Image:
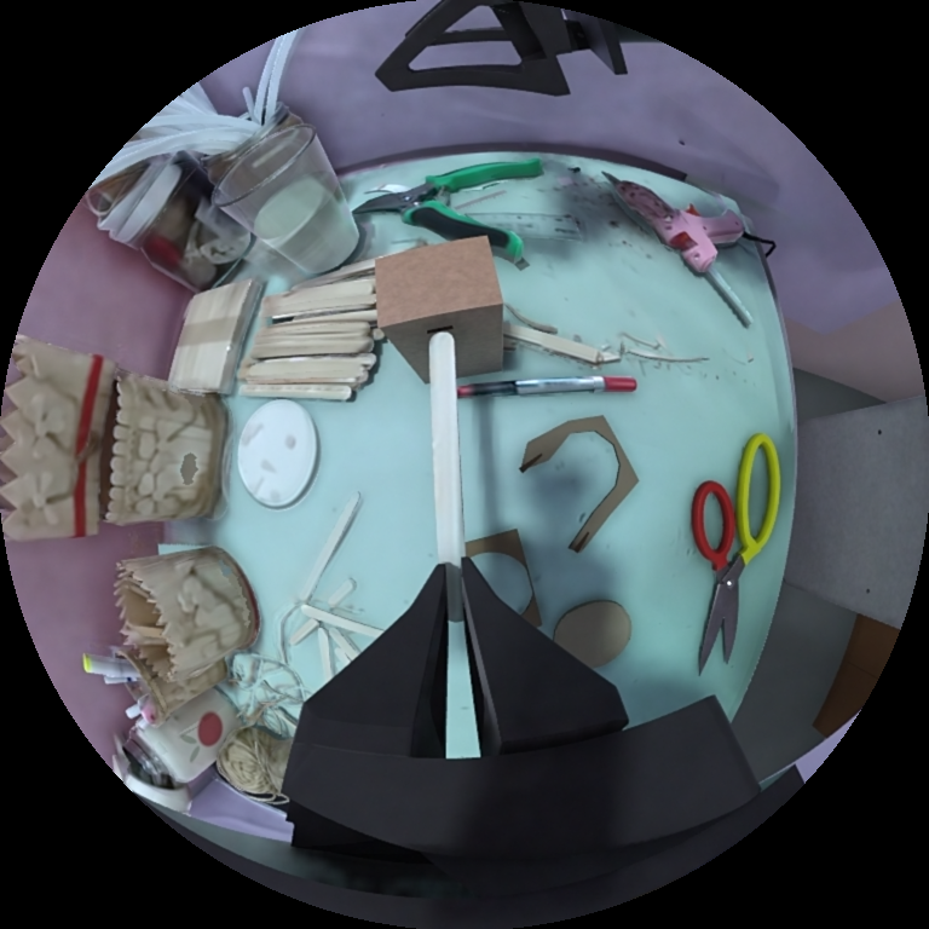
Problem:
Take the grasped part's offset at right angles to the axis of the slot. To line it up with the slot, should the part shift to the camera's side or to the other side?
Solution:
the other side
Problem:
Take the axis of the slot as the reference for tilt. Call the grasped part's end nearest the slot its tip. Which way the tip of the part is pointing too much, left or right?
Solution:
It points too much to the right.
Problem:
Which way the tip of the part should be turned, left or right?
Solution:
It should be turned to the left.
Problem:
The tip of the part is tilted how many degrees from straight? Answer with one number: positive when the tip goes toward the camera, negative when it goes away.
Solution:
-5°
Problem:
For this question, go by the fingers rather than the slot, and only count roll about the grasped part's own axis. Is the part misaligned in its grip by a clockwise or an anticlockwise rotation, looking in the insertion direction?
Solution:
Anticlockwise
